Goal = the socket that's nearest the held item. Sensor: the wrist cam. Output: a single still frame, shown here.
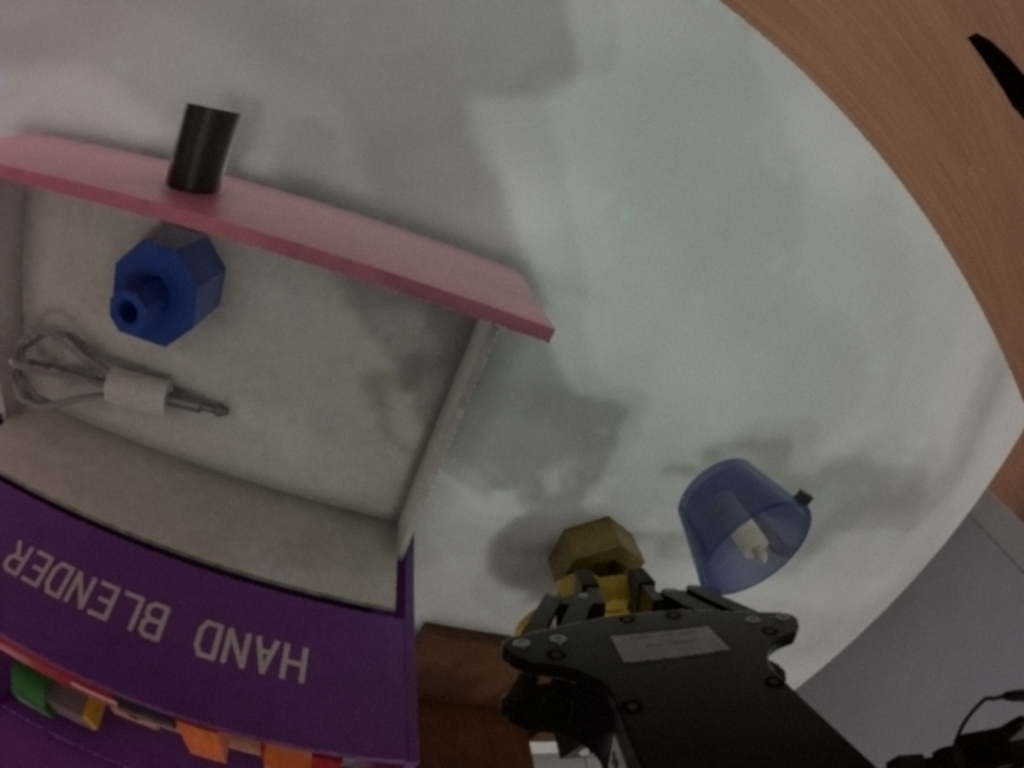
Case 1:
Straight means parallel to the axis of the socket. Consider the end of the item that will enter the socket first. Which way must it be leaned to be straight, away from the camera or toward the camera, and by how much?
Away from the camera, 3°
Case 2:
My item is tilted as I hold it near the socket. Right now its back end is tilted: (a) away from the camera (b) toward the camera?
a
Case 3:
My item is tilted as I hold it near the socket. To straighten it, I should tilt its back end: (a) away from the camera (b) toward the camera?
b
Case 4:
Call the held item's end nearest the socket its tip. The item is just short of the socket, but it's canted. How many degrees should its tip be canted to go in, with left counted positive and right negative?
+4°
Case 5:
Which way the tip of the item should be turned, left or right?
It should be turned to the left.
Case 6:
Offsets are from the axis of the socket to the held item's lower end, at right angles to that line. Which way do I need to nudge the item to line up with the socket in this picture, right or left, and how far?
Right, 13.4 mm
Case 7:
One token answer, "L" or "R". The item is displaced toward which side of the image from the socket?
L
